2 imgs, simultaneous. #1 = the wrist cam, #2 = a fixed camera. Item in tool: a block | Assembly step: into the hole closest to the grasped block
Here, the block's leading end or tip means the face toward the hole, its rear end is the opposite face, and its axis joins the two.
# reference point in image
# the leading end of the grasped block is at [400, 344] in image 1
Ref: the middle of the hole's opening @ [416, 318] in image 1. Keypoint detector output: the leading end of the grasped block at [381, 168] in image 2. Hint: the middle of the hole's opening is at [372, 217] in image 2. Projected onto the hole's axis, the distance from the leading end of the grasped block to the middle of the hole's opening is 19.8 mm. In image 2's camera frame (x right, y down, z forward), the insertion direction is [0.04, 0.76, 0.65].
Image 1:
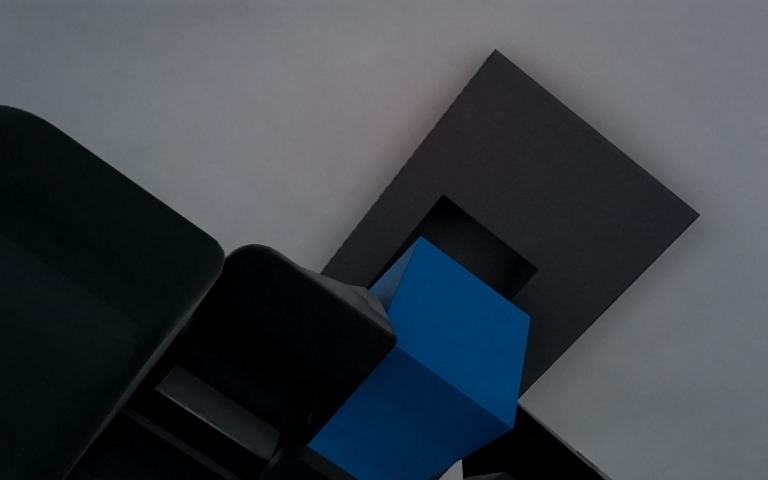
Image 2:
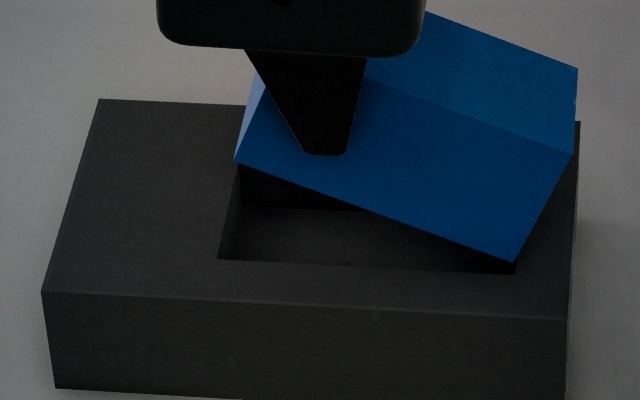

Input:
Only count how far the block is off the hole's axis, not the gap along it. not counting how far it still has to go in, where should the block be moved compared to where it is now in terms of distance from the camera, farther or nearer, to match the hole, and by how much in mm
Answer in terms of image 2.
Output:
farther, 2.7 mm
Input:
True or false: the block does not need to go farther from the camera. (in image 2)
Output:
False
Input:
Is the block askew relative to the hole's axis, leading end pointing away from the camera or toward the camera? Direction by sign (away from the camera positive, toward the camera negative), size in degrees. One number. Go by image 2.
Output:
-1.1
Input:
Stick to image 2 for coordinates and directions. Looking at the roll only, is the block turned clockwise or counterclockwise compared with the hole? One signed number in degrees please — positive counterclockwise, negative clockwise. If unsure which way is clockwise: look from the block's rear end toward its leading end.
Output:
-0.3
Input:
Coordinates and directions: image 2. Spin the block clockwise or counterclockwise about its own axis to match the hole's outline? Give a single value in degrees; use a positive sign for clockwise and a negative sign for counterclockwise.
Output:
-0.3
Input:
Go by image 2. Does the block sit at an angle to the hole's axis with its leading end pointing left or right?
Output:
Left
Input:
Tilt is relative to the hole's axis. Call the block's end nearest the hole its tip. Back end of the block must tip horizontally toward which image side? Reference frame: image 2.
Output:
Left
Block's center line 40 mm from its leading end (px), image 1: [360, 446]
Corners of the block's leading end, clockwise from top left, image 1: [420, 235], [531, 316], [384, 426], [296, 366]
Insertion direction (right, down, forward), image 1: [0.13, -0.26, 0.96]
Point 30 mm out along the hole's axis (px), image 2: [370, 133]
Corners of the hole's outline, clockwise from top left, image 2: [238, 162], [524, 176], [515, 275], [216, 259]
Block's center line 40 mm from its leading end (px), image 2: [435, 57]
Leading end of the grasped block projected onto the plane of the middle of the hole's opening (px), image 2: [382, 223]
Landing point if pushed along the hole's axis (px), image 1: [405, 320]
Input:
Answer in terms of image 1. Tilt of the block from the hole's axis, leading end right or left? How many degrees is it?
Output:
Right, 6.3°
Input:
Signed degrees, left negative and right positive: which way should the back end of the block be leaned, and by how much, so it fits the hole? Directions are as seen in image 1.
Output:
+6.3°
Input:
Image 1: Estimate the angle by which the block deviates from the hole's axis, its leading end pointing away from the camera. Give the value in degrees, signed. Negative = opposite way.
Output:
-21.4
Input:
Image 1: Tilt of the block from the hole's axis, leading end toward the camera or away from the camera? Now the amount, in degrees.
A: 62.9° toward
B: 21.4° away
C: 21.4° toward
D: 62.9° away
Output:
C
